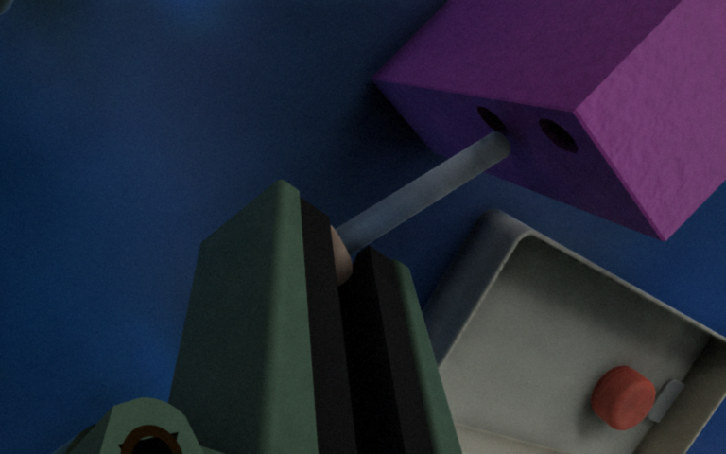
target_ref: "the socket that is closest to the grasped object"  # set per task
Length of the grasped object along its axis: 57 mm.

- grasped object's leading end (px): (504, 141)
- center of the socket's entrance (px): (492, 120)
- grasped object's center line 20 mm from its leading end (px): (425, 189)
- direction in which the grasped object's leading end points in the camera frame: [0.85, -0.51, 0.17]
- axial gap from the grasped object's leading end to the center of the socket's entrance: 1.8 mm
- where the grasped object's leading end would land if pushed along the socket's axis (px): (510, 135)
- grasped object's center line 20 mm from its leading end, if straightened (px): (437, 209)

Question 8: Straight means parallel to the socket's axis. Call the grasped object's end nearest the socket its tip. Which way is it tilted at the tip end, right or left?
right

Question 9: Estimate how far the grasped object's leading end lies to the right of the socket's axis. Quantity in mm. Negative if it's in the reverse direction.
+4.8

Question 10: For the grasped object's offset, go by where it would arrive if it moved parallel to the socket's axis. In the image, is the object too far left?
No

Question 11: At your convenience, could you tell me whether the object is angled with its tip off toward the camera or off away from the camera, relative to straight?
Away

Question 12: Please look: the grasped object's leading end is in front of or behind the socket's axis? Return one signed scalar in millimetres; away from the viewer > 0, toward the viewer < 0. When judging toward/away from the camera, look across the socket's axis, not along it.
-1.1

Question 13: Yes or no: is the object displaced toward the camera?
Yes
